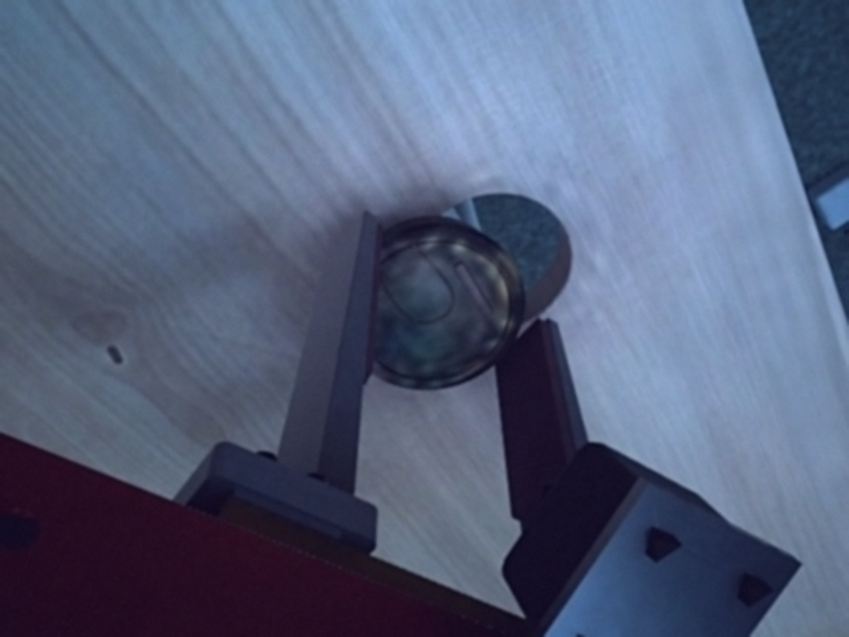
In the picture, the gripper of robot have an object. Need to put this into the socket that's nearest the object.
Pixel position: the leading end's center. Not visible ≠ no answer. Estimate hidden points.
[428, 287]
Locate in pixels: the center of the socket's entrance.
[494, 266]
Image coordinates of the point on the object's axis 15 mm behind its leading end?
[436, 312]
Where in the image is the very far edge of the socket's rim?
[506, 329]
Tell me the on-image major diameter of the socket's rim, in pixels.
159 px
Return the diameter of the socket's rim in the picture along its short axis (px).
135 px
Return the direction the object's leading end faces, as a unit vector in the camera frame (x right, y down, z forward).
[-0.13, -0.47, 0.87]
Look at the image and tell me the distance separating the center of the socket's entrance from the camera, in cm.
22.9 cm
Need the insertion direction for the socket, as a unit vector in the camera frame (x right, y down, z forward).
[-0.08, -0.55, 0.83]
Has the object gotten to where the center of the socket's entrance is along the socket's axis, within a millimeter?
no
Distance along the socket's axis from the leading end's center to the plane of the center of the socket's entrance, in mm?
6.6 mm
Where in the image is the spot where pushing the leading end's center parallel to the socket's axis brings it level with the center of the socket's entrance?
[426, 275]
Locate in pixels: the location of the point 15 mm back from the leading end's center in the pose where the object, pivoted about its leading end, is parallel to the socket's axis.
[433, 317]
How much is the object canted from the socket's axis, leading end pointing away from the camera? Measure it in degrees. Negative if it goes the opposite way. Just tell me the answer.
5
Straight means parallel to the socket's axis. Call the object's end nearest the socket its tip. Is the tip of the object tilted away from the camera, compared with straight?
Yes
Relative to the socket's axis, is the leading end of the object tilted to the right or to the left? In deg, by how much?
left, 4°
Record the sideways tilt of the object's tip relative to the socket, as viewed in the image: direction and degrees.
Left, 4°
